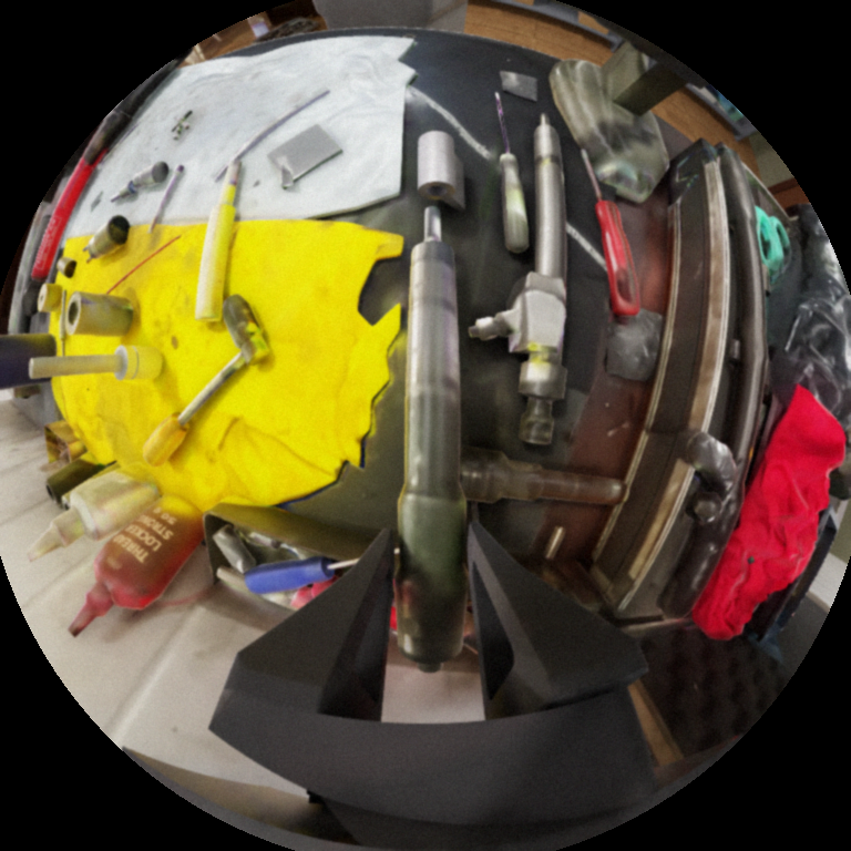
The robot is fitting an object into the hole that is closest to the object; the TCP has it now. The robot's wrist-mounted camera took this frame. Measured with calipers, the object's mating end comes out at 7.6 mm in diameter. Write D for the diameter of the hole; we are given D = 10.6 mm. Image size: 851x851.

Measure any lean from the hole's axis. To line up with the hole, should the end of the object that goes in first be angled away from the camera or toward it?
toward
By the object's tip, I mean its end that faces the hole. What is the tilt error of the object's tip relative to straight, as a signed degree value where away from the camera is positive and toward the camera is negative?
+16°
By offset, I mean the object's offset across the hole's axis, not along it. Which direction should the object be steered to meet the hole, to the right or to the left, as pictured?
It should be steered to the right.
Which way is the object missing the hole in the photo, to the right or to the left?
It's missing it to the left.
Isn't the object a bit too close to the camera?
Yes
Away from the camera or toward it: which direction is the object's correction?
Away from the camera.
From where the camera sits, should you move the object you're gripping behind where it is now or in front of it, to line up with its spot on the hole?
Behind
